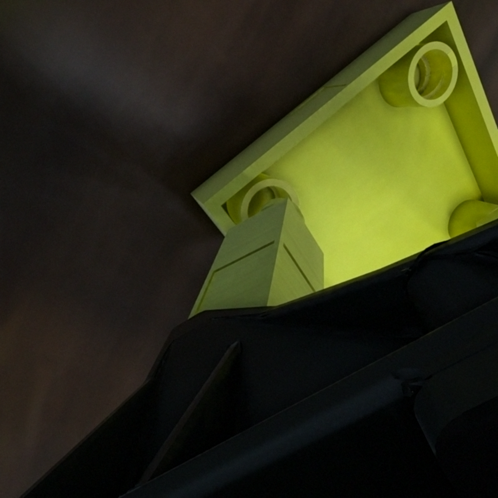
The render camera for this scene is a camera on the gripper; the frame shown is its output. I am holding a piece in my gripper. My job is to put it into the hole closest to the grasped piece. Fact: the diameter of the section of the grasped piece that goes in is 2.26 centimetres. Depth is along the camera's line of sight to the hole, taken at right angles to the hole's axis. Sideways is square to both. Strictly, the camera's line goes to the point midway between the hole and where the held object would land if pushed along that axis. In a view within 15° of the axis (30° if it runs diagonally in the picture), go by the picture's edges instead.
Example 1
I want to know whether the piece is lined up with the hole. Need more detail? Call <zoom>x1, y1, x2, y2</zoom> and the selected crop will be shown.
<zoom>230, 130, 480, 380</zoom>
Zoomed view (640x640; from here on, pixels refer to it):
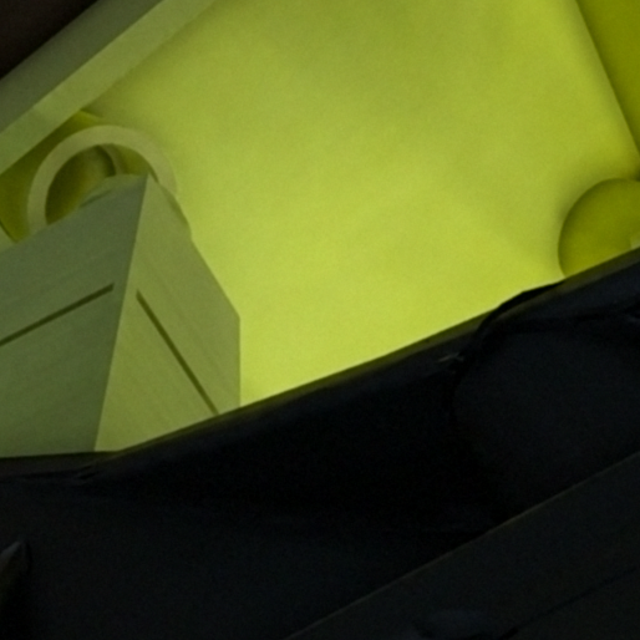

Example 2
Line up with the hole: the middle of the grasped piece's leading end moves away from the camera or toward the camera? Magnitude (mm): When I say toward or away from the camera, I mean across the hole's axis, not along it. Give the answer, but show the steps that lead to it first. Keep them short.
Leading end at (129, 223), hole at (104, 206)
Gap along the axis ≈ 12.5 mm
Pushed straight in, it lands at (104, 209)
Its miss has a component of 2.3 px away from the camera
Scale that way ≈ 4.57 px/mm
Offset = 2.3 / 4.57 = 0.5 mm
So: Toward, 0.5 mm

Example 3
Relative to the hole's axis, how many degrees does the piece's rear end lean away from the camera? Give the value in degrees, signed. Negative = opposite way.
-19

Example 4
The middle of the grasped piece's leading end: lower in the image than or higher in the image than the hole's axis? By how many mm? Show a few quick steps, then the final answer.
Leading end at (129, 223), hole at (104, 206)
Gap along the axis ≈ 12.5 mm
Pushed straight in, it lands at (104, 209)
Its miss has a component of 3.1 px down in the image
Scale that way ≈ 5.08 px/mm
Offset = 3.1 / 5.08 = 0.6 mm
So: Lower, 0.6 mm

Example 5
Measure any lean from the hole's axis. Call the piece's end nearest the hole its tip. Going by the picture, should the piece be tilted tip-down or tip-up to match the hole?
tip-down
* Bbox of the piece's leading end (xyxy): [74, 172, 185, 272]
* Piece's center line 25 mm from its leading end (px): (116, 284)
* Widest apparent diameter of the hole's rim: 126 px
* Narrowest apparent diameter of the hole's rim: 112 px
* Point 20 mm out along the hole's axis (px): (145, 228)
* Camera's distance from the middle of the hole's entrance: 21.4 cm
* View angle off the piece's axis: 24°
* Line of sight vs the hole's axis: 25°
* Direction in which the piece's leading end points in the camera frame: [0.15, -0.47, 0.87]
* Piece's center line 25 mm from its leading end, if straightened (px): (188, 256)
